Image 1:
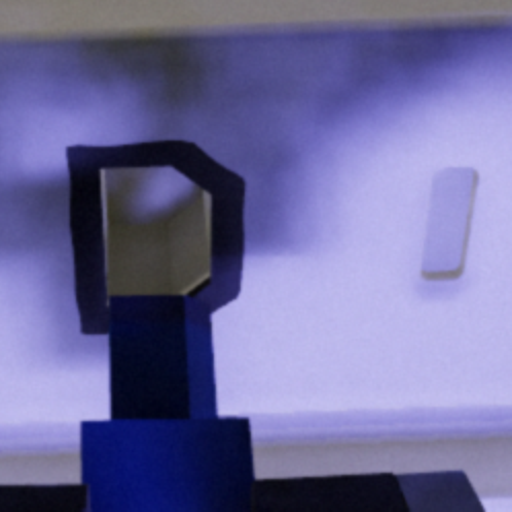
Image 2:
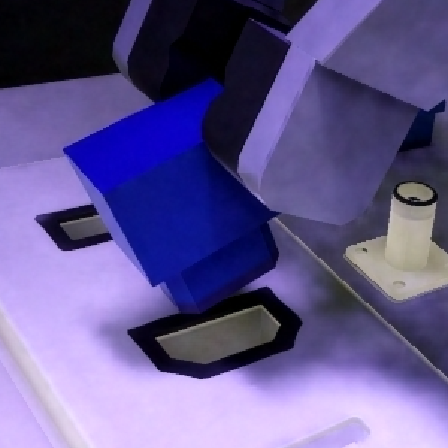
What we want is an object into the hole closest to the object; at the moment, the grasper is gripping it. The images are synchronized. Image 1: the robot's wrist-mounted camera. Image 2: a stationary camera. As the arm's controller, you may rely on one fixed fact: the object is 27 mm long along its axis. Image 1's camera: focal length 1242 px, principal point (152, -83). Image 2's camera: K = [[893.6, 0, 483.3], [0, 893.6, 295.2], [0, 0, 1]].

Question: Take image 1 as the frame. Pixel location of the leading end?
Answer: (161, 334)

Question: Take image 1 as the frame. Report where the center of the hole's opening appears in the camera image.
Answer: (157, 242)

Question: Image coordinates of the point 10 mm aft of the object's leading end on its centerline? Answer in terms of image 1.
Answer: (165, 457)

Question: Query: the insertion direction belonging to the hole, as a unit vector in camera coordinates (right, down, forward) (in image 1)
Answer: [-0.03, -0.51, 0.86]

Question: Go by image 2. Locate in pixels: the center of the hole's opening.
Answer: (224, 333)

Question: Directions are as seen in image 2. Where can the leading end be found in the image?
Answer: (225, 276)

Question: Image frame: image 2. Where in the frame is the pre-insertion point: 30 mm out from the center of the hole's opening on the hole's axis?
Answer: (223, 161)

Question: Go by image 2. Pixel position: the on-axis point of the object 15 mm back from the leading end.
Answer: (191, 200)

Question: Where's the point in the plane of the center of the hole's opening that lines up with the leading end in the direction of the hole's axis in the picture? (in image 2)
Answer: (225, 333)

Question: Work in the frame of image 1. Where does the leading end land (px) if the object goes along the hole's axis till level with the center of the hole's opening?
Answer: (157, 240)

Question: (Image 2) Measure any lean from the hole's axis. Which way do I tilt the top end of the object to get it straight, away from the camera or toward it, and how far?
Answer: Away from the camera, 8.9 degrees

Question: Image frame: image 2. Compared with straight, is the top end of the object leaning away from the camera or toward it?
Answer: Toward

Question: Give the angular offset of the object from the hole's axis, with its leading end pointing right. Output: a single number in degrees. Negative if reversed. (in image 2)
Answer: 17.0
